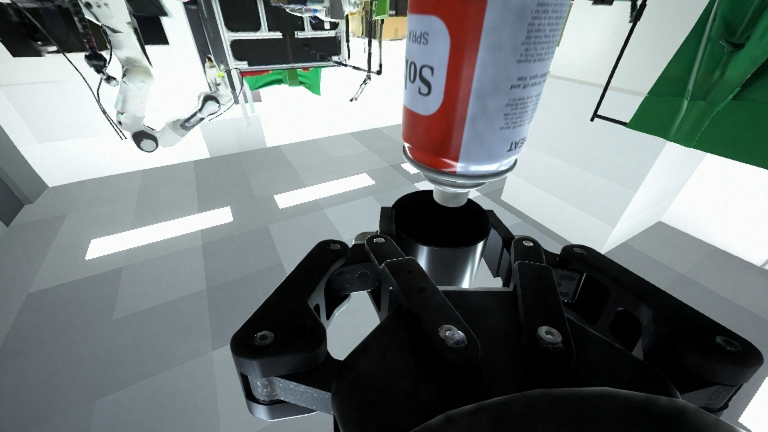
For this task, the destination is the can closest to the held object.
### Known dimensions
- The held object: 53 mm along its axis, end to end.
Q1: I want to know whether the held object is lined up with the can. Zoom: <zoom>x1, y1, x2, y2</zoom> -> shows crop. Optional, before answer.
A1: <zoom>340, 160, 500, 320</zoom>
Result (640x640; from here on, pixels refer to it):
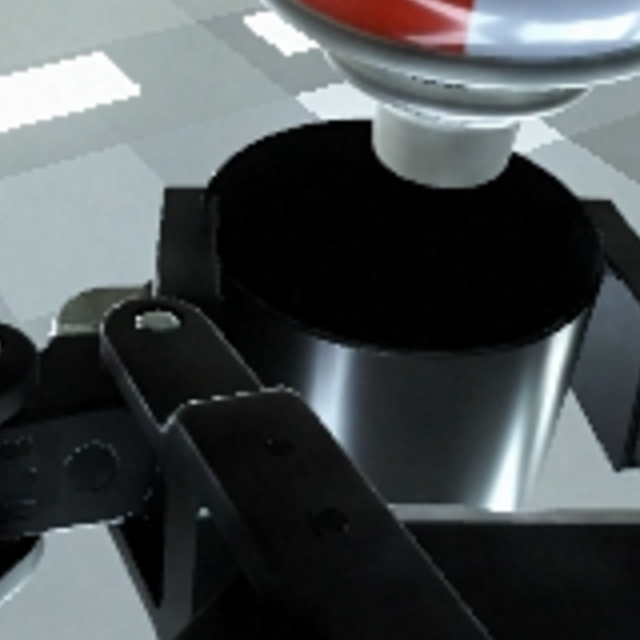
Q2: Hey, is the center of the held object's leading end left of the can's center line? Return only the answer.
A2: yes
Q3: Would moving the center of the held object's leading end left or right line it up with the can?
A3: right
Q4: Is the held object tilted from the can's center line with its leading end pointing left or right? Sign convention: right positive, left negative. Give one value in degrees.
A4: 0
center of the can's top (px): [439, 154]
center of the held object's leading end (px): [398, 220]
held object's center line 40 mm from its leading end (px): [364, 433]
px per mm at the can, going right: 8.1
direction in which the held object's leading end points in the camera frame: [0.02, -0.81, -0.59]
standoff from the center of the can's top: 11 mm
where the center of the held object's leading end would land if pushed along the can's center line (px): [409, 151]
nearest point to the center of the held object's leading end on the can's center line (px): [427, 223]
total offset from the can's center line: 4 mm
